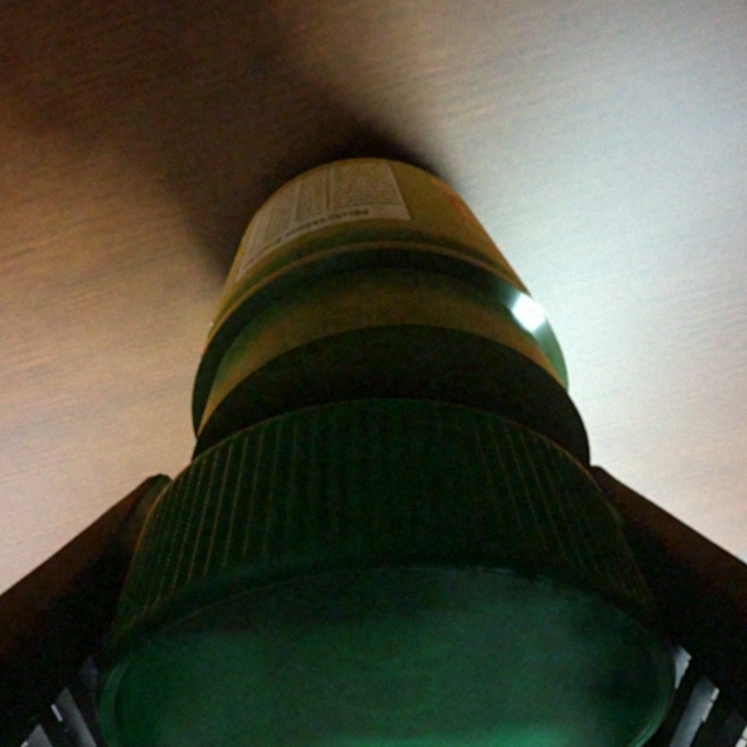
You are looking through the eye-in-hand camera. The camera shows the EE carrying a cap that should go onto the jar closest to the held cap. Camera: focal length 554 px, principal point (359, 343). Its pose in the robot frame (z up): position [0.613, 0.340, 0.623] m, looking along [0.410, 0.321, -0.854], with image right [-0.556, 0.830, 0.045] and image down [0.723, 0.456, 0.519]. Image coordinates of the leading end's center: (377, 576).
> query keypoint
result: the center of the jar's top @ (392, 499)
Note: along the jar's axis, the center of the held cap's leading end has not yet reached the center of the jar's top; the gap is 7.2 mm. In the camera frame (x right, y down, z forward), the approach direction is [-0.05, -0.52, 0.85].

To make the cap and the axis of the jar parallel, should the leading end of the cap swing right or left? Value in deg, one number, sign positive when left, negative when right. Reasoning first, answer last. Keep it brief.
Leading end at (377, 576)
20 mm back along its center line: (387, 732)
If it were straight, that would be at (390, 729)
The difference has a component of 3.1 px left
At about 8.66 px/mm, that's 3.1 / 8.66 = 0.4 mm
Its rear end leans asin(0.4 / 20) = 1° that way, so its leading end points right
=> 1

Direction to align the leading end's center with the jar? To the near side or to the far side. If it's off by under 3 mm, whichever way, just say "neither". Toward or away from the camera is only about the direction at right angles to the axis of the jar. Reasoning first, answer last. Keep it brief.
Leading end at (377, 576), jar at (392, 499)
Gap along the axis ≈ 7.2 mm
Pushed straight on, it lands at (374, 536)
Its miss has a component of 34.9 px to the far side
Scale that way ≈ 4.48 px/mm
Offset = 34.9 / 4.48 = 7.8 mm
=> Near side

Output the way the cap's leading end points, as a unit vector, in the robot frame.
[-0.04, -0.01, -1.00]

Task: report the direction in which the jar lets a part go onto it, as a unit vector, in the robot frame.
[0.00, 0.00, -1.00]

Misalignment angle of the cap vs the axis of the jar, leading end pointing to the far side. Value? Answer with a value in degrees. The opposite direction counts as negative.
-2

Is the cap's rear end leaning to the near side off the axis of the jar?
No

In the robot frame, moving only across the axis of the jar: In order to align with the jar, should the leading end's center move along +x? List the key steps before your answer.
Move right ≈ 3.4 mm, along [-0.63, 0.78, 0.00]
Move to the far side ≈ -7.8 mm, along [0.78, 0.63, 0.00]
x: 3.4 × -0.63 + -7.8 × 0.78 = -8.2 mm
=> No

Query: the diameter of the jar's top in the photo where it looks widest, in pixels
407

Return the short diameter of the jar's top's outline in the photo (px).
291

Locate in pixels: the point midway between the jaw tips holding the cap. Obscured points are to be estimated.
(374, 500)

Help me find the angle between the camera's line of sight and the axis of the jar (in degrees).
47
